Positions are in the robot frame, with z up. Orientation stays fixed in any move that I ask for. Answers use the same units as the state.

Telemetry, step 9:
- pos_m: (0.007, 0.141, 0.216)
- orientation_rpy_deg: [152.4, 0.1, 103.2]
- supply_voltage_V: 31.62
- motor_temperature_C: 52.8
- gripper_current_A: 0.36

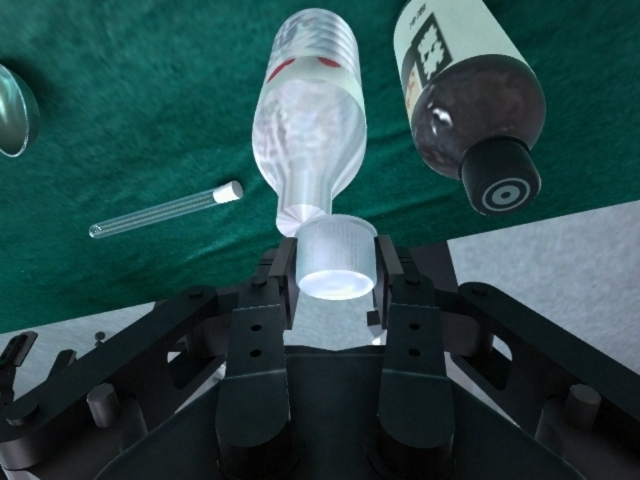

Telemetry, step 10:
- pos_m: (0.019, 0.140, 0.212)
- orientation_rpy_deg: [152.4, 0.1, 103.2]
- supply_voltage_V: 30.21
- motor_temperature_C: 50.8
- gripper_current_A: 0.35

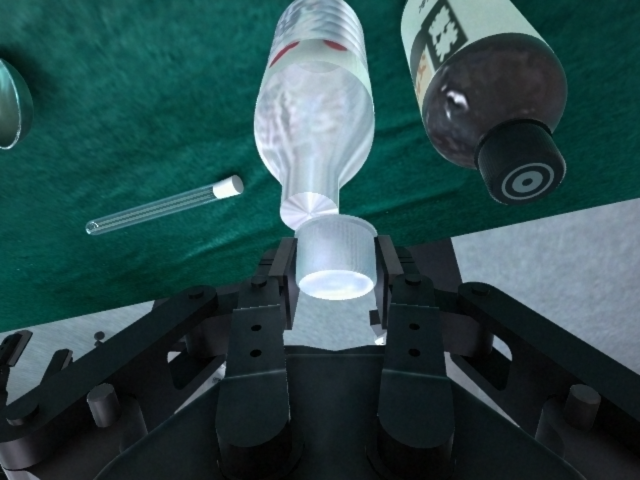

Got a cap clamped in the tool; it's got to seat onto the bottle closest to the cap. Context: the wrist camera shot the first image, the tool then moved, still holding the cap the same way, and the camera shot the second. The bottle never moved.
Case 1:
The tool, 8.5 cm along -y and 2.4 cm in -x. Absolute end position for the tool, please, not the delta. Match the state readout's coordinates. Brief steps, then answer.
Now at (0.019, 0.140, 0.212)
Move by (-0.024, -0.085, 0.000)
x: 0.019 - 0.024 = -0.005
y: 0.140 - 0.085 = 0.055
z: 0.212 + 0.000 = 0.212
Answer: (-0.005, 0.055, 0.212)
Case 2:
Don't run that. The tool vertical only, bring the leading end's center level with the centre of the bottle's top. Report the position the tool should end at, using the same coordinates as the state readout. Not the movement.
(0.019, 0.140, 0.199)
